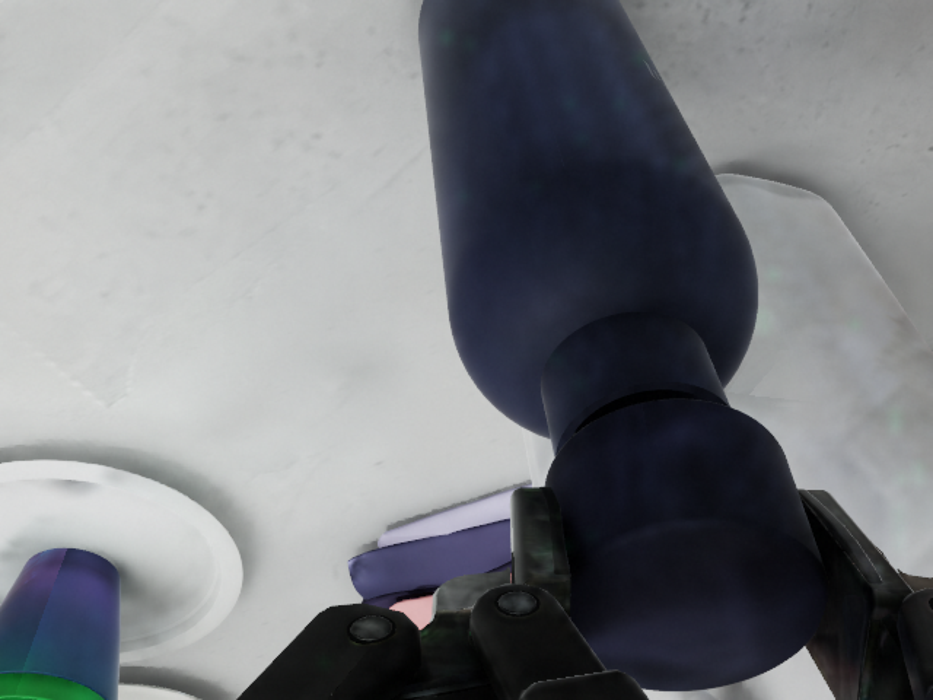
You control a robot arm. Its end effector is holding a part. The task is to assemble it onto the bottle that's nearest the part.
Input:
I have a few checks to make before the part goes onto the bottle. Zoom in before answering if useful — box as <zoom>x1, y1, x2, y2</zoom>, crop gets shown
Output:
<zoom>410, 200, 900, 690</zoom>
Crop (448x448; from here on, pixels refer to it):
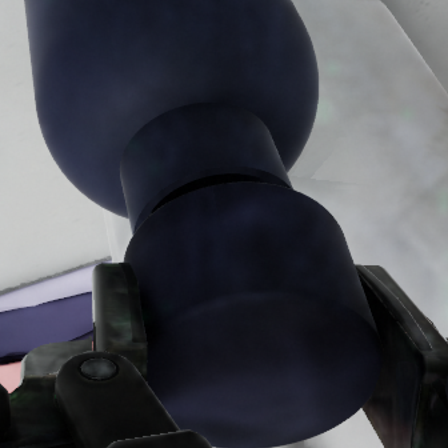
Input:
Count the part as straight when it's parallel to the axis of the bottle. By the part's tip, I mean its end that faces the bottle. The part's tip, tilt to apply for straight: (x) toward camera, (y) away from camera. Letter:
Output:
x
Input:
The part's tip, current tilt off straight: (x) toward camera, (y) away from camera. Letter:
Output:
y
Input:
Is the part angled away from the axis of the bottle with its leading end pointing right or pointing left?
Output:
right
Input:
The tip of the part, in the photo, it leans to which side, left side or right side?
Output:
right
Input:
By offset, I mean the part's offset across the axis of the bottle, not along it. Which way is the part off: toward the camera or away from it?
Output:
Toward the camera, 11 mm.
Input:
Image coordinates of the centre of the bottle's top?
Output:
(216, 228)
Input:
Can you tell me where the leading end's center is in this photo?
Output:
(232, 262)
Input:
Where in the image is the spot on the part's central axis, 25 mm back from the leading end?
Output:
(253, 369)
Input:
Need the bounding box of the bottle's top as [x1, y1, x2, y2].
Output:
[133, 166, 300, 283]
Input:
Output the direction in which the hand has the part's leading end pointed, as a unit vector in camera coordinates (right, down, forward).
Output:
[0.02, -0.62, 0.79]
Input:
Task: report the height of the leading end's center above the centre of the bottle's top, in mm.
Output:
19 mm
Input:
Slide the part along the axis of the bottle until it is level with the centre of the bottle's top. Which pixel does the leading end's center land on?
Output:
(210, 193)
